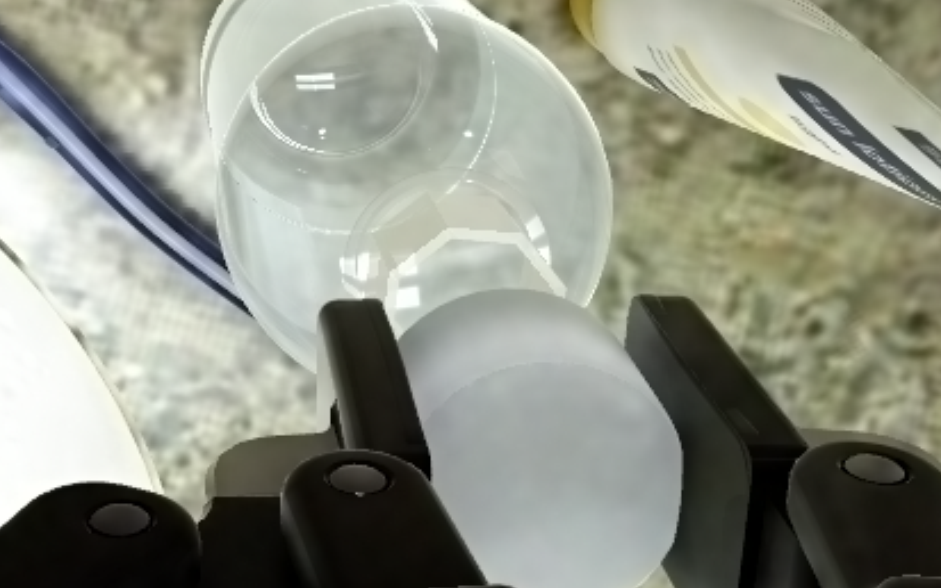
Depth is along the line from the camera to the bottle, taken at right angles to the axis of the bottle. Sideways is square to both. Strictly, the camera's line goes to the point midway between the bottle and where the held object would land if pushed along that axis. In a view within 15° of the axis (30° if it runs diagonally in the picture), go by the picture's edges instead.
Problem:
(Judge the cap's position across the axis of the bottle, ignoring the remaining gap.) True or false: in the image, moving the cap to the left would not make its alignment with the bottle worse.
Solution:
False

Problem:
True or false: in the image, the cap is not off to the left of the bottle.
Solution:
False

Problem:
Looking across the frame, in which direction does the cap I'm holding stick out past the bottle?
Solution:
To the left.
